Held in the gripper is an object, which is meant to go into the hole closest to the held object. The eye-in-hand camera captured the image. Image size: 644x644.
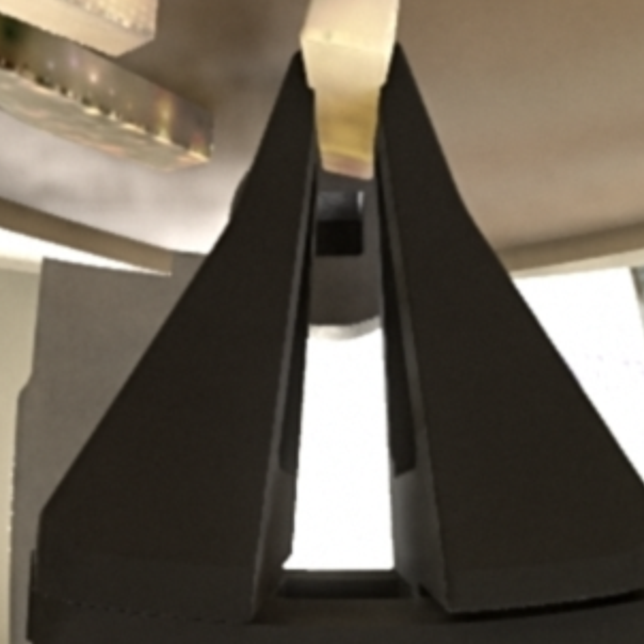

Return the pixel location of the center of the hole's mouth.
[331, 224]

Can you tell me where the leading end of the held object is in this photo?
[353, 152]

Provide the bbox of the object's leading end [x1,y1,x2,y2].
[323, 123, 382, 182]

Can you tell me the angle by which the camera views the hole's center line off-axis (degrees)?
13°

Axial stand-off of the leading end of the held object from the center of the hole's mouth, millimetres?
Can't tell exactly when looking along the axis: probably 8 to 25 mm. A side view would settle it.

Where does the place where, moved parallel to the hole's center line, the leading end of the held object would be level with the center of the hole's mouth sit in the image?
[352, 185]

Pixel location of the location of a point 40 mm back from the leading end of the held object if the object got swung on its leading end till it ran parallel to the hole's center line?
[356, 54]

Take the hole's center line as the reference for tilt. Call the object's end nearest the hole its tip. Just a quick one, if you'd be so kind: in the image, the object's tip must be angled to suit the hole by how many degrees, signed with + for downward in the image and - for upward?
-3°

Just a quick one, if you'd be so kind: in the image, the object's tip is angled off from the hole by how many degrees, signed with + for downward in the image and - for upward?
+3°

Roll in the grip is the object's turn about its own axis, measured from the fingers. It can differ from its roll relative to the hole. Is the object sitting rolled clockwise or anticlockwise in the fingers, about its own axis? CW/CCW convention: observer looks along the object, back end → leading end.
Clockwise

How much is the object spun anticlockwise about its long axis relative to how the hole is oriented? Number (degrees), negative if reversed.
-12

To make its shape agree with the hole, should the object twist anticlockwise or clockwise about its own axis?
Anticlockwise

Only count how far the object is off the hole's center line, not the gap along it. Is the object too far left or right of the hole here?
right

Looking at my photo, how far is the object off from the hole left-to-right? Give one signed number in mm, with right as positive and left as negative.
+4.3 mm

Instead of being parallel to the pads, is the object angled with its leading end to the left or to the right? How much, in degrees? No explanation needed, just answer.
Right, 1°

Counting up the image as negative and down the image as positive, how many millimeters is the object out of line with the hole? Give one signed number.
-8.0 mm

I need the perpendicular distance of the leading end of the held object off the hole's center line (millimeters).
9.1 mm

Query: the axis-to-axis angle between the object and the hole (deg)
3°
